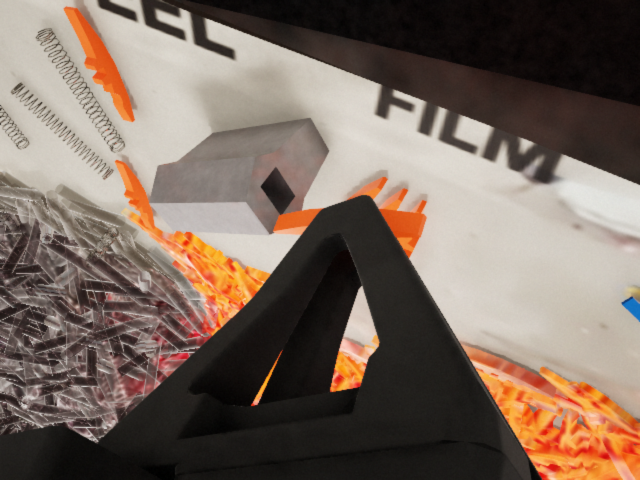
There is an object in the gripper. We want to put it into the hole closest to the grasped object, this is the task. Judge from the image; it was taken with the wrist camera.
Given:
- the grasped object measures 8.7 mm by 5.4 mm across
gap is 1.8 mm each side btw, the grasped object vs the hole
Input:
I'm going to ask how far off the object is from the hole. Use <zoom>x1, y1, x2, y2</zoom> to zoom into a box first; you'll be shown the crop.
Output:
<zoom>180, 120, 360, 300</zoom>
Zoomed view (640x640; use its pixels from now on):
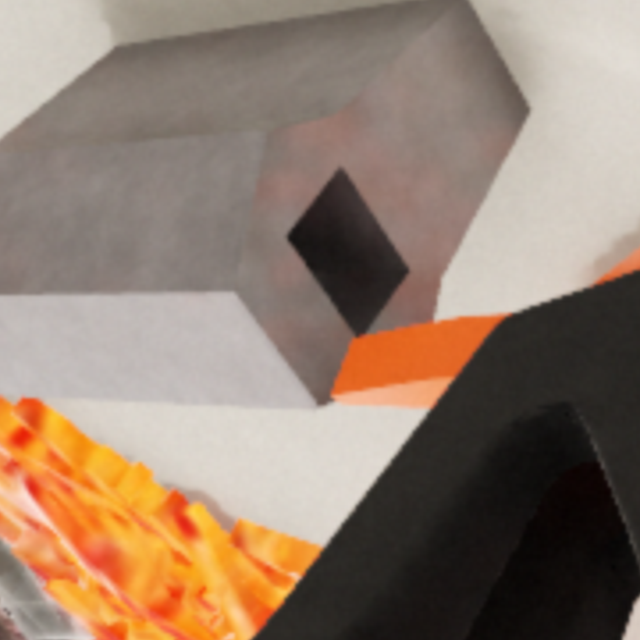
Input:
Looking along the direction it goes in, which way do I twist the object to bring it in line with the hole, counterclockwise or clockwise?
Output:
Twist it 15° clockwise.
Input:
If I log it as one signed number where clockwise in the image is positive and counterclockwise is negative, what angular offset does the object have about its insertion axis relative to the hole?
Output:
-15°
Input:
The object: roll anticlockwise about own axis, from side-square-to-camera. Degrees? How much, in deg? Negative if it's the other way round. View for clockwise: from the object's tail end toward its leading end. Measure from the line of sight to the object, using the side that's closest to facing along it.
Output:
-29
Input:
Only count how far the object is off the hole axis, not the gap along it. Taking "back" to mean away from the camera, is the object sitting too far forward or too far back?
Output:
too far forward
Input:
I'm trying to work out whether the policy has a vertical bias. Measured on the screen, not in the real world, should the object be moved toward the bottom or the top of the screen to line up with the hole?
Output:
Top
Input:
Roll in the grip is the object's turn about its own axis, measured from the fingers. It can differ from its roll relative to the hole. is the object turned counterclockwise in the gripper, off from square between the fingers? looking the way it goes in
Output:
yes
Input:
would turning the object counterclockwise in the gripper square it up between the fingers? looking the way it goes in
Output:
no
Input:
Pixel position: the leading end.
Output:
(346, 370)
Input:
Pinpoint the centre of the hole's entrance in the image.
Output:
(350, 254)
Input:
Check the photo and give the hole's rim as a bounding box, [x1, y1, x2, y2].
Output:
[285, 165, 410, 341]
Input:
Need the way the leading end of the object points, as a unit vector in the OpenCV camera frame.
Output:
[-0.76, -0.03, 0.65]
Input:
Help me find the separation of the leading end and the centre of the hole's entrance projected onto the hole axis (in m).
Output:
0.0058 m
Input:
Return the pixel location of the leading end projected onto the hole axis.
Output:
(398, 252)
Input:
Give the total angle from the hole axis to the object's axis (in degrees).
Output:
0 degrees
